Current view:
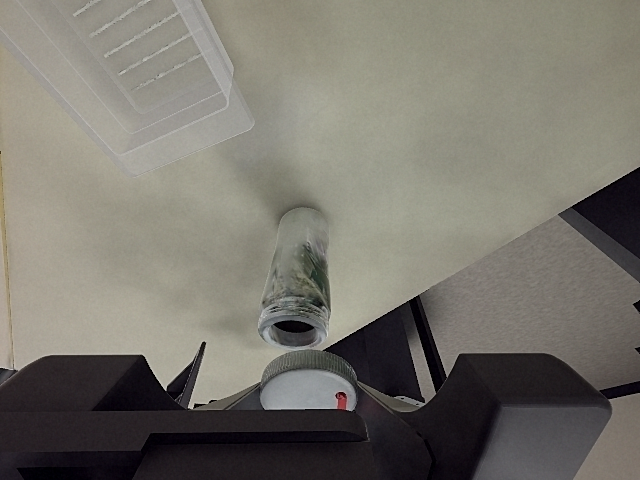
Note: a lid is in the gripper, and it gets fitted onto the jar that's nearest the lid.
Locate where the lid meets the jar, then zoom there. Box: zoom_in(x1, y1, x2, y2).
zoom_in(240, 240, 440, 440)
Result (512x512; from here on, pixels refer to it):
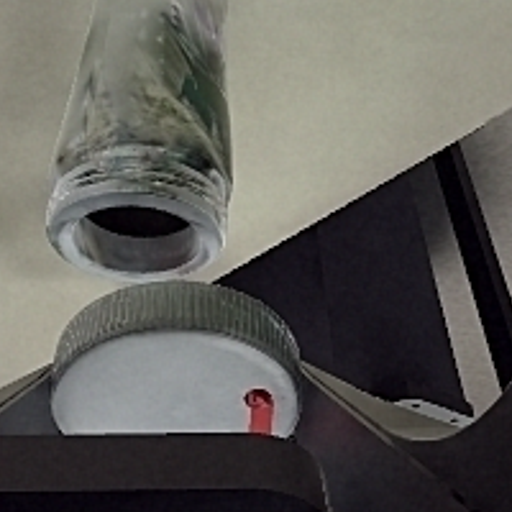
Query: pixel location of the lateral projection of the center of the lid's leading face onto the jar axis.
(122, 361)
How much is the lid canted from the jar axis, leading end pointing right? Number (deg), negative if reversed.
0
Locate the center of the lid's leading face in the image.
(177, 360)
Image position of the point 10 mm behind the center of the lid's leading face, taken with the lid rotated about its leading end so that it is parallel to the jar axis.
(175, 412)
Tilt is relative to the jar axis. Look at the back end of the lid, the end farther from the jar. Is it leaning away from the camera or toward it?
Toward it
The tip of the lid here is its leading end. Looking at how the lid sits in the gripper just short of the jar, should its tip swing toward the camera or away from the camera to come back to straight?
Its tip should swing 13° toward the camera.
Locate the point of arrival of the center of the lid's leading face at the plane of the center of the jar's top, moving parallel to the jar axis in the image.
(183, 240)
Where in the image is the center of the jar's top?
(135, 241)
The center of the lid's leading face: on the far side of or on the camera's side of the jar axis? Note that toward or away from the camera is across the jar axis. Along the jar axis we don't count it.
Camera's side
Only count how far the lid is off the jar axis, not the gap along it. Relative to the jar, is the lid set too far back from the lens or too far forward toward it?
Too far forward toward the lens, 2 mm.
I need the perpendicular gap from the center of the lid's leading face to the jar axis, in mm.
12 mm
